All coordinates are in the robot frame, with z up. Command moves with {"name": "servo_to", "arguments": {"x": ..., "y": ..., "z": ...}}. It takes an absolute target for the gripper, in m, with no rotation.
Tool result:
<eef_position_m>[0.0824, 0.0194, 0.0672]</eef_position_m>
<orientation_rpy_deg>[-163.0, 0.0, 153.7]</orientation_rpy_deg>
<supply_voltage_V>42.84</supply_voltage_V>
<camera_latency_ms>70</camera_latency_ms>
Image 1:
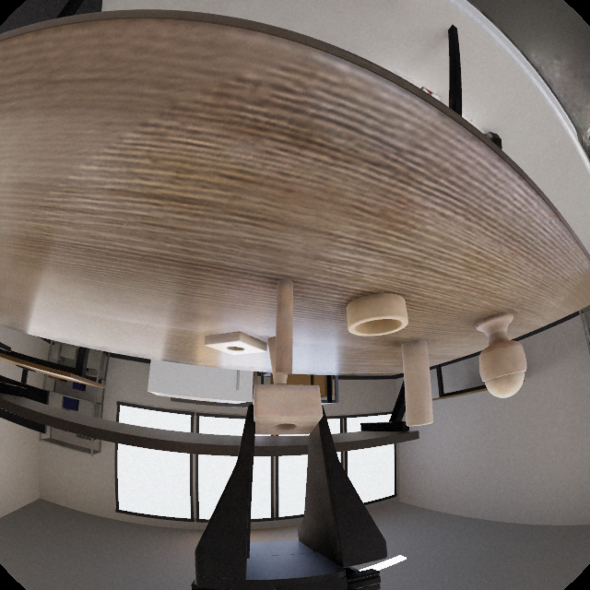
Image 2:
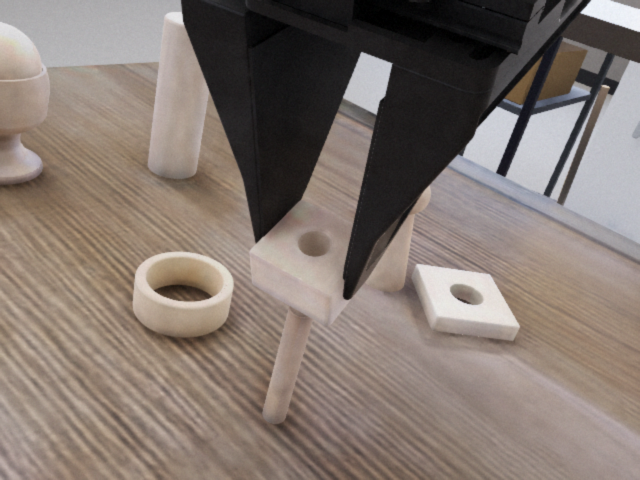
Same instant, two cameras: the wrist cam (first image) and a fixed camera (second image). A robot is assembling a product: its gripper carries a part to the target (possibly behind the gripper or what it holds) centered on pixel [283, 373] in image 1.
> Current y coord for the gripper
0.0194 m
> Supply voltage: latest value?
42.84 V
